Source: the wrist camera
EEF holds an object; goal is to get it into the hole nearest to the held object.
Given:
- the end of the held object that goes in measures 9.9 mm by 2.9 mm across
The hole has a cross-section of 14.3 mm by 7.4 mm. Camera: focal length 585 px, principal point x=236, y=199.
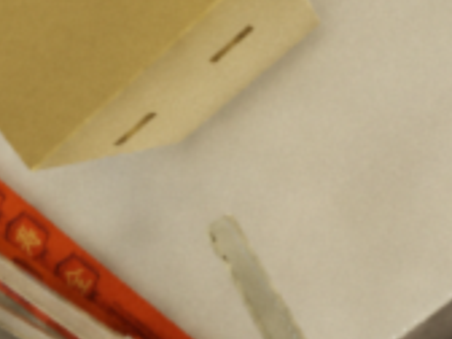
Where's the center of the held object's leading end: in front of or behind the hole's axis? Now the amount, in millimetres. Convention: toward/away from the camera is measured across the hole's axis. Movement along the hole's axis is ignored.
Can't tell exactly from this view: somewhere between 15.0 mm in front and 0.0 mm. A closer look or another angle would help.
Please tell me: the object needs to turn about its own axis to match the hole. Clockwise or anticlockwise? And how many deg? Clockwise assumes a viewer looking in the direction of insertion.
Hard to tell from this view: somewhere between 12 degrees clockwise and 23 degrees anticlockwise. I'd look again from closer, or from another side.
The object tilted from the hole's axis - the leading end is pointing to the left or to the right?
Right
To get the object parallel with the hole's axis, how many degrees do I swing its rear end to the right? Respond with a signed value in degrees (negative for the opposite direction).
8
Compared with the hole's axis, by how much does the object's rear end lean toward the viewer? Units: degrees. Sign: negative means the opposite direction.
0
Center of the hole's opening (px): x=135, y=129
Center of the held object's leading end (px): x=216, y=220
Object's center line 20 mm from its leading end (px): x=252, y=284
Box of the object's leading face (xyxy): [200, 211, 232, 229]
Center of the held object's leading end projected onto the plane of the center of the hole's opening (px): x=139, y=121
